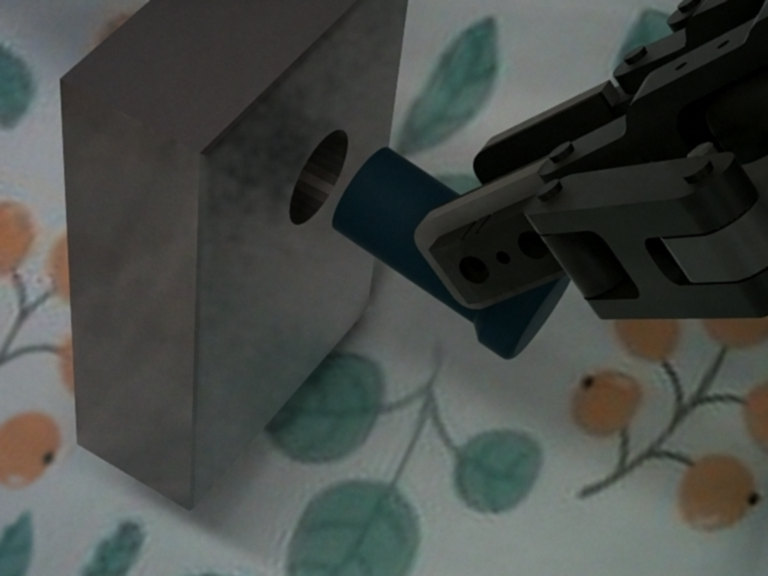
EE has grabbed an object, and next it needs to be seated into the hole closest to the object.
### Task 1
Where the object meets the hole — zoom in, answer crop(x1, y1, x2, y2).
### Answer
crop(220, 0, 630, 410)
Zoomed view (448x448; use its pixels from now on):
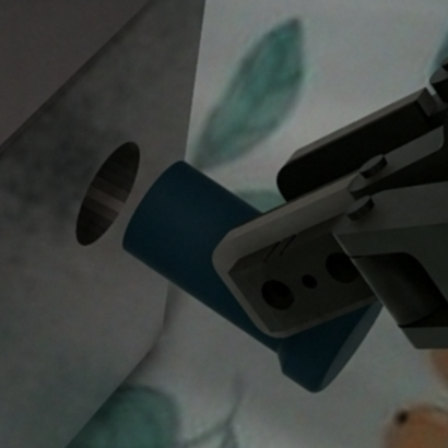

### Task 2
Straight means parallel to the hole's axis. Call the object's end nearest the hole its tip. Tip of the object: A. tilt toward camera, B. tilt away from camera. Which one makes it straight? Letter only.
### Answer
B

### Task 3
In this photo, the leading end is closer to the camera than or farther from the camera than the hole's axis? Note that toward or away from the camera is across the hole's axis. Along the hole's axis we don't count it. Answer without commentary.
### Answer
farther

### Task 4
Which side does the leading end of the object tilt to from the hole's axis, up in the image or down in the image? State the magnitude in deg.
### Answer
up, 6°

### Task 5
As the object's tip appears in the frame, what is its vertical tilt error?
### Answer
Tip tilted up

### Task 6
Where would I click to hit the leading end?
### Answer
[153, 204]

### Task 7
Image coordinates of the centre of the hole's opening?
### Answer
[108, 193]

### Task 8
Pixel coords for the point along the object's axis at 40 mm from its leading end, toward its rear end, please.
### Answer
[318, 316]

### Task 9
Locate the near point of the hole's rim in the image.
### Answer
[90, 184]

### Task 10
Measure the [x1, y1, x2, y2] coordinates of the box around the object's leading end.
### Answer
[121, 159, 184, 249]

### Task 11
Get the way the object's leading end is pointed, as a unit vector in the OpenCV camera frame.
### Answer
[-0.81, -0.55, 0.20]

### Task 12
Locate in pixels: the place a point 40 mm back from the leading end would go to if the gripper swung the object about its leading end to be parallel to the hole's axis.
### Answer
[326, 295]

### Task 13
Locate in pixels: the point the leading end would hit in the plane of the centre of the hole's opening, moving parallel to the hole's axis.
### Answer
[115, 185]
